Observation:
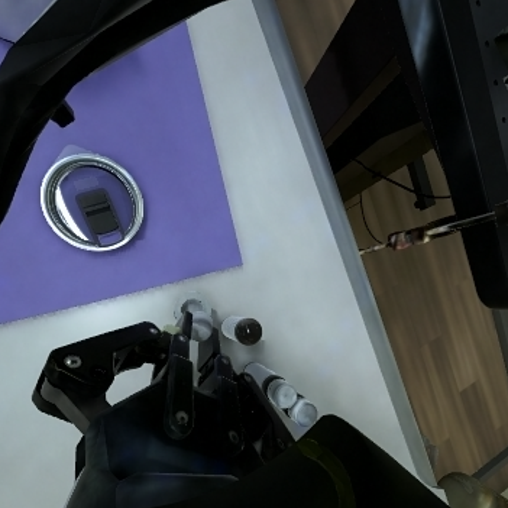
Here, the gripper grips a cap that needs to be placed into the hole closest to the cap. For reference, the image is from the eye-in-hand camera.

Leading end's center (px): (199, 322)
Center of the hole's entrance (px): (193, 310)
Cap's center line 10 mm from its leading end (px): (199, 328)
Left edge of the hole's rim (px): (181, 310)
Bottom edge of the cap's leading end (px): (200, 332)
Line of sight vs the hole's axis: 5.5 degrees
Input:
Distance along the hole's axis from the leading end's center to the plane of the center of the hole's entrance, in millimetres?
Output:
Hard to tell when looking along the axis: about 22 to 44 mm. A look from the side would settle it.
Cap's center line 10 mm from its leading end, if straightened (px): (201, 322)
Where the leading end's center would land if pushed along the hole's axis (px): (196, 320)
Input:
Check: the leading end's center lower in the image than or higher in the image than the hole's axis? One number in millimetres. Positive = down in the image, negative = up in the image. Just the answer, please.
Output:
10
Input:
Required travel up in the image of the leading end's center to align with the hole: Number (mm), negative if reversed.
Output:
10
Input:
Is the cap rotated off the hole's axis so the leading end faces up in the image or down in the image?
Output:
Up
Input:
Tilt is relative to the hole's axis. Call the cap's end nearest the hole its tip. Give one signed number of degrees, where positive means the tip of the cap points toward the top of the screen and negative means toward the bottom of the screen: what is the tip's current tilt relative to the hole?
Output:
28.4
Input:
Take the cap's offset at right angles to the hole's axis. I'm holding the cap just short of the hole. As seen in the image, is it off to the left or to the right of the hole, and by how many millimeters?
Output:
To the right, 3 mm
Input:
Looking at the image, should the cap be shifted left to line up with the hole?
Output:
Yes
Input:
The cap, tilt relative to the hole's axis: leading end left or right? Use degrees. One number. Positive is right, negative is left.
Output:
8.2
